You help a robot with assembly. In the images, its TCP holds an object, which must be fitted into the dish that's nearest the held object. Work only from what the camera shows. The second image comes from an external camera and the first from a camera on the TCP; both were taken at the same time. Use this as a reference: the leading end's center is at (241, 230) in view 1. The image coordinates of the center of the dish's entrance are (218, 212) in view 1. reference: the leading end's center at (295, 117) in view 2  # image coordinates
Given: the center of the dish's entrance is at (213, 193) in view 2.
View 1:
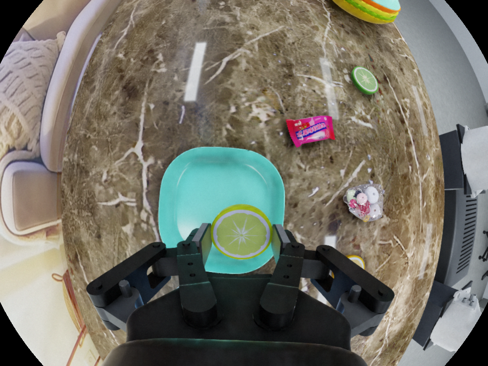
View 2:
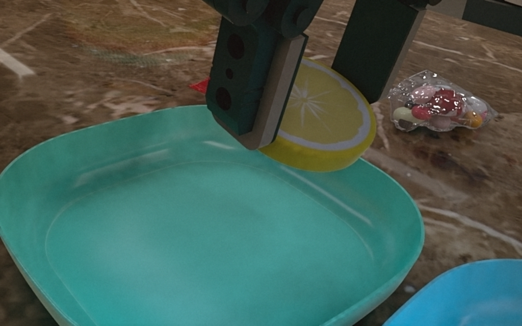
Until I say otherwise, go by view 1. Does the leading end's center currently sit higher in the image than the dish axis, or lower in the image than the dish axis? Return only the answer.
lower

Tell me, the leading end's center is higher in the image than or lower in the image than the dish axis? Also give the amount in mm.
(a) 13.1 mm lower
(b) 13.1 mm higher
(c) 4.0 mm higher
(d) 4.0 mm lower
a

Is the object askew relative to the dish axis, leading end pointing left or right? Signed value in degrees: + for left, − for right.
-1

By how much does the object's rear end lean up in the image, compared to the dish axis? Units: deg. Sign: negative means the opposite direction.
-19

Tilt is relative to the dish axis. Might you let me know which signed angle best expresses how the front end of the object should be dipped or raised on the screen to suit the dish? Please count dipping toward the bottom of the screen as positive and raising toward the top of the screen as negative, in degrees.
+19°

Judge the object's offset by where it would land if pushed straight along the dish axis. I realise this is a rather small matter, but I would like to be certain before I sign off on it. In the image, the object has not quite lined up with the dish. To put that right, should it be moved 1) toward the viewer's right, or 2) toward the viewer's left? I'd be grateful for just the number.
2

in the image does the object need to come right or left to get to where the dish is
left
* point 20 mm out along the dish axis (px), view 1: (215, 214)
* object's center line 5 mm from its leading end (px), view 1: (241, 233)
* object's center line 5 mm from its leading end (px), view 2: (300, 106)
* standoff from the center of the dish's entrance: 28.1 mm
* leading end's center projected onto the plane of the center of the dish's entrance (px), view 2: (285, 187)
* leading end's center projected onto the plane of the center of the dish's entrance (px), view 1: (241, 225)
